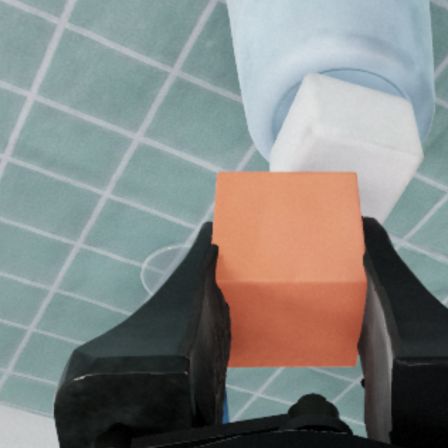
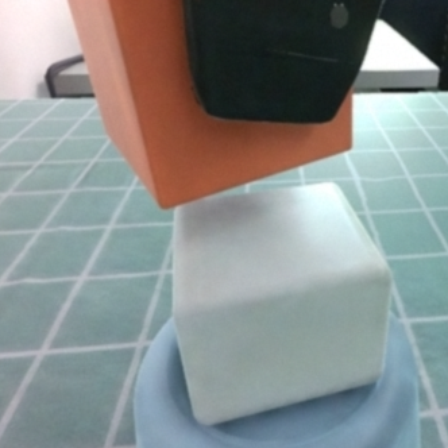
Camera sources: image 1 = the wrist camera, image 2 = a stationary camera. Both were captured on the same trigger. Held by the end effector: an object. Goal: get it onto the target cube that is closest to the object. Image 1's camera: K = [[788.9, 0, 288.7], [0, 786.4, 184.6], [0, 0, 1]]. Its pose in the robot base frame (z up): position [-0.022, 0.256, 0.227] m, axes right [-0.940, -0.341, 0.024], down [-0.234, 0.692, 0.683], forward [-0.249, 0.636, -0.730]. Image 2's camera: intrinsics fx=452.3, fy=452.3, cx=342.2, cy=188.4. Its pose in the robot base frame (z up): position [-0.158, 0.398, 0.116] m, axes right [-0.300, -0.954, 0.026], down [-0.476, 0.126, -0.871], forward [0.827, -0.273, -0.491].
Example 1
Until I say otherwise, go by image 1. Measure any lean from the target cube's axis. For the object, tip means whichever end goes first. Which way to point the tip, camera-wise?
Away from the camera.

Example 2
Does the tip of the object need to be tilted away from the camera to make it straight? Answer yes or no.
yes

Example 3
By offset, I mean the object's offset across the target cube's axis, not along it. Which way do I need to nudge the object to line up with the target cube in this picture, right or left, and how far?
Right, 16.5 mm

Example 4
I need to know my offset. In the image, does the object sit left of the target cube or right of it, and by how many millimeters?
Left of it, 16.5 mm

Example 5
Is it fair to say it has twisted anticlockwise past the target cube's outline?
Yes

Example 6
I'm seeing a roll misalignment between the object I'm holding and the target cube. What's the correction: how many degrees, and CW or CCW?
19° CW

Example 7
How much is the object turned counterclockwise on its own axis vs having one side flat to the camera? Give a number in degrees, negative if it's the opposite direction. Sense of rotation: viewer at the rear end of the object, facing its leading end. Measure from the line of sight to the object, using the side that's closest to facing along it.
-1

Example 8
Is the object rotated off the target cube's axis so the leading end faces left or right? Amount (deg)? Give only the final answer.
Right, 1°

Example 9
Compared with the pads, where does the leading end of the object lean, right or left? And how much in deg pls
0°
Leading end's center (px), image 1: (286, 217)
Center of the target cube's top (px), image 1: (345, 188)
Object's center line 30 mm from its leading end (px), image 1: (287, 310)
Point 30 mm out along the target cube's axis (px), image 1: (354, 271)
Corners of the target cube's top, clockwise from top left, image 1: (312, 128), (426, 159), (374, 240), (269, 215)
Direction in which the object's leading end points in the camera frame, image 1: [-0.01, -0.71, 0.71]
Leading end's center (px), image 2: (225, 143)
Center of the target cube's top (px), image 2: (273, 230)
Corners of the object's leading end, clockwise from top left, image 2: (106, 136), (264, 100), (354, 150), (162, 213)
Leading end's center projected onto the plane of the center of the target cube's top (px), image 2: (231, 192)
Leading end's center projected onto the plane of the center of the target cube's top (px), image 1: (285, 189)
